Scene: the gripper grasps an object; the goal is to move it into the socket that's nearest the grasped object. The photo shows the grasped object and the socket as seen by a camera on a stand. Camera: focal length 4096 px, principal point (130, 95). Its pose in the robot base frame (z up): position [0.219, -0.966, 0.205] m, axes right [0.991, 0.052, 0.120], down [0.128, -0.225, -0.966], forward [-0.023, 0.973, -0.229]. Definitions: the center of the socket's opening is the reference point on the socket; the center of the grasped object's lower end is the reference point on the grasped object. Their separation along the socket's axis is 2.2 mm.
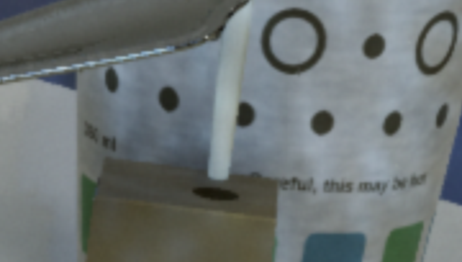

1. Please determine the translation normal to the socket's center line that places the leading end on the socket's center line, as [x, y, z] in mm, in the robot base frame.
[0.0, -1.5, 0.0]
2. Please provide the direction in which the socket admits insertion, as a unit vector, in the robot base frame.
[0.00, 0.00, -1.00]
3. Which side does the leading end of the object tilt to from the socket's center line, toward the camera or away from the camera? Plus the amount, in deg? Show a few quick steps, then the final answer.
If it were straight, the object would be seen about 76° from end-on
It's seen about 76° from end-on
Its top leans 76 - 76 = 0°
Final answer: 0 degrees
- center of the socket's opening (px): (215, 193)
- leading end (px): (217, 178)
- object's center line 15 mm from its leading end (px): (228, 86)
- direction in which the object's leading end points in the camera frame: [-0.11, 0.97, 0.23]
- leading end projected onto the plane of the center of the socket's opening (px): (215, 191)
